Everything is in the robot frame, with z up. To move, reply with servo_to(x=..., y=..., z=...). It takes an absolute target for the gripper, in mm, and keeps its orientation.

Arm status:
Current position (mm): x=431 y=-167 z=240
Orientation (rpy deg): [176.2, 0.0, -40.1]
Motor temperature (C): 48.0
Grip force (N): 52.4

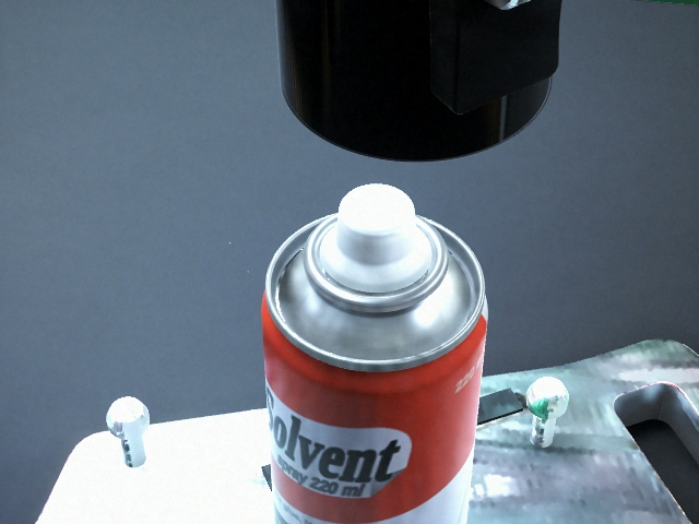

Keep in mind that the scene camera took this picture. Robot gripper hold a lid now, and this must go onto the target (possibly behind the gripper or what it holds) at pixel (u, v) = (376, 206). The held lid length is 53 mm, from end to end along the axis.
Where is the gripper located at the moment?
x=431 y=-167 z=240
